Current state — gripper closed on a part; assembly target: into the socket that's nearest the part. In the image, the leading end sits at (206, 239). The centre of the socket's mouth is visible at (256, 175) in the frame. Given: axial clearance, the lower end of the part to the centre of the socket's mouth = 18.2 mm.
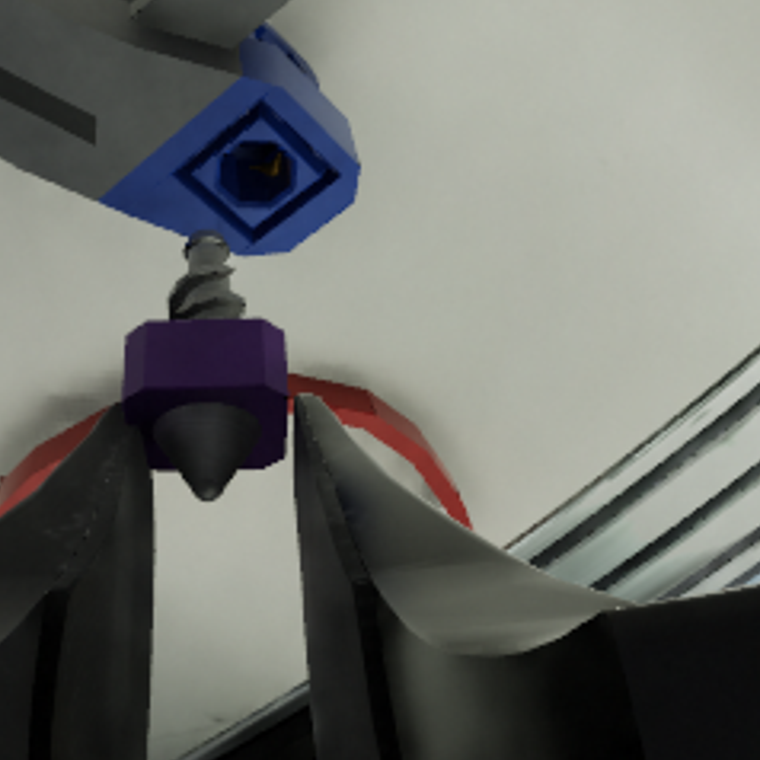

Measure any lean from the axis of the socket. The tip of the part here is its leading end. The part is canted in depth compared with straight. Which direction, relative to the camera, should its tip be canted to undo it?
Away from the camera
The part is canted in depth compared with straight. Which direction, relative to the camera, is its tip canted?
Toward the camera
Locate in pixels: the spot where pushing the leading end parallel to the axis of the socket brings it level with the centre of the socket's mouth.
(205, 175)
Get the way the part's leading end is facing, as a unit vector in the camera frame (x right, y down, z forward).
[0.01, -0.73, 0.68]
